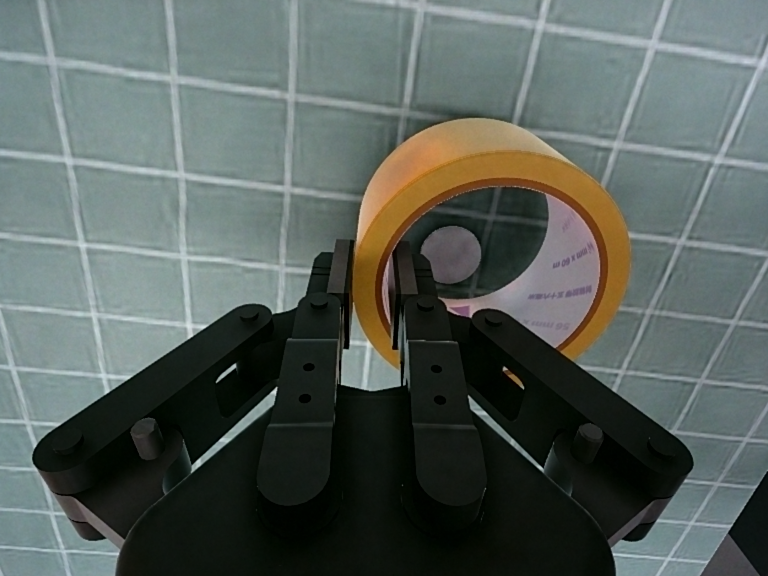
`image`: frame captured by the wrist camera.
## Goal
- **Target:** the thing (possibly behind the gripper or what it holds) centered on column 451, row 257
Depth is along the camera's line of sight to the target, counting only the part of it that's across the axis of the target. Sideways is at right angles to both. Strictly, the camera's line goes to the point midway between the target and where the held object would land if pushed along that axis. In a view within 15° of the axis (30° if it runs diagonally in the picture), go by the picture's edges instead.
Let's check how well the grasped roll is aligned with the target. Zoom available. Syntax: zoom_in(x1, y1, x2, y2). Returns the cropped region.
zoom_in(320, 30, 670, 380)
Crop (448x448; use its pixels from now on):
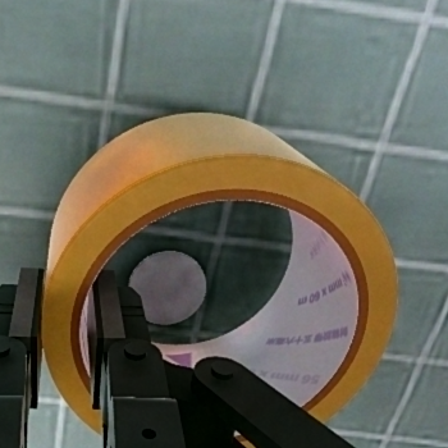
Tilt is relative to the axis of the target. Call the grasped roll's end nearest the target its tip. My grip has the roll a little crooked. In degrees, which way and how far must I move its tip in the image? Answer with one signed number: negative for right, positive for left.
3°
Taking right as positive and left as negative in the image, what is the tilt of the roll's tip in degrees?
3°
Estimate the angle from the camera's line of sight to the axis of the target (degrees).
25°
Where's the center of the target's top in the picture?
(168,291)
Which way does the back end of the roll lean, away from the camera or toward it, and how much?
Away from the camera, 3 degrees.
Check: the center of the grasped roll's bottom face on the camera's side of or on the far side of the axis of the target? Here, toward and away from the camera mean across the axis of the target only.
camera's side
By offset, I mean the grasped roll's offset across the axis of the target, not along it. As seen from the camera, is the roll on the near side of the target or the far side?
near
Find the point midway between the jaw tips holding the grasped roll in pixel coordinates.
(66,309)
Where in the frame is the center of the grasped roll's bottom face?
(185,254)
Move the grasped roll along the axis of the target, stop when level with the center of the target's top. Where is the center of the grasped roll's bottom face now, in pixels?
(183,251)
